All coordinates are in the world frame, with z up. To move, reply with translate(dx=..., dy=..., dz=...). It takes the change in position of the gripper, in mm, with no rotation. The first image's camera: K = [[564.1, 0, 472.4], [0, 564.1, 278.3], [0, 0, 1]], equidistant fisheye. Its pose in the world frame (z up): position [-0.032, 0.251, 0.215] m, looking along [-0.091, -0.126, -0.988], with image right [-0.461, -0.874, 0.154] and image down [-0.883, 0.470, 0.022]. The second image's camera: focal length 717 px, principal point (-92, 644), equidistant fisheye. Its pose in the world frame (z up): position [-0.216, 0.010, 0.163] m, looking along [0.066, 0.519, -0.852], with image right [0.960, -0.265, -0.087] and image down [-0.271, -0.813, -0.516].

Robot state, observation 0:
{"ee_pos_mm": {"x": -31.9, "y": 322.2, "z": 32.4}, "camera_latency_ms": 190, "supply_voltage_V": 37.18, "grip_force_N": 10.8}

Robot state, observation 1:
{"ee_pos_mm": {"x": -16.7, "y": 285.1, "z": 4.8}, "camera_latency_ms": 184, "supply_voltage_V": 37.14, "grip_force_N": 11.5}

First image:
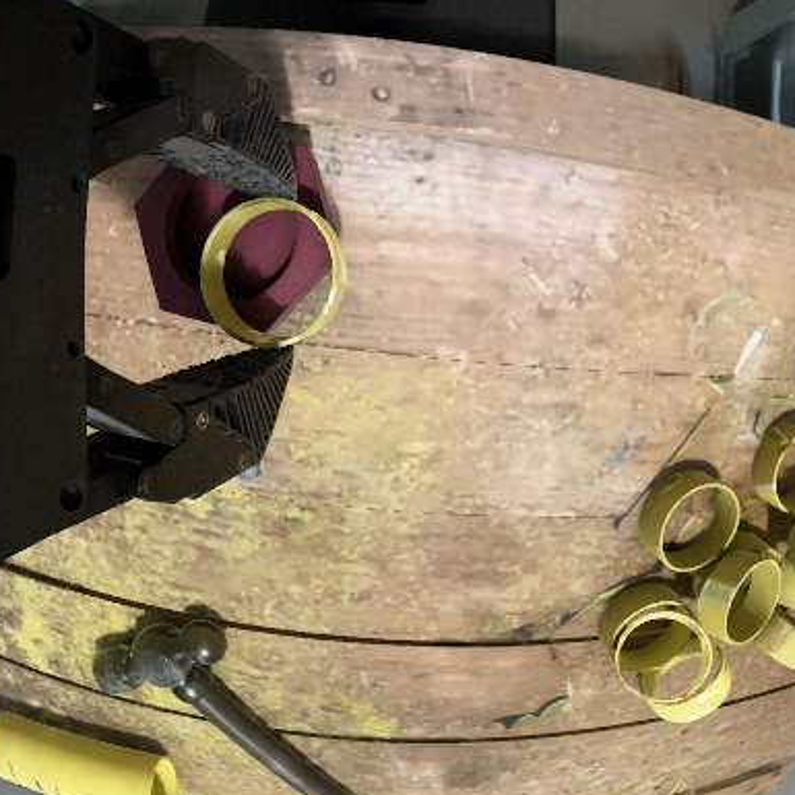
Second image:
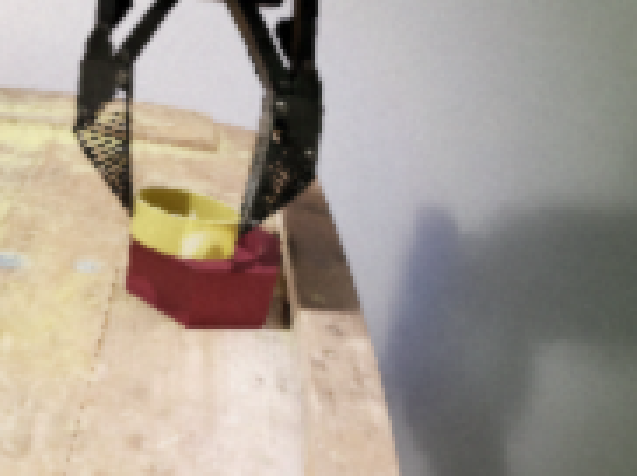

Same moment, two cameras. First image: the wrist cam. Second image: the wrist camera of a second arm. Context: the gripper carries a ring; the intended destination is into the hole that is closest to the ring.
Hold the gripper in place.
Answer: translate(dx=0.0, dy=0.0, dz=0.0)
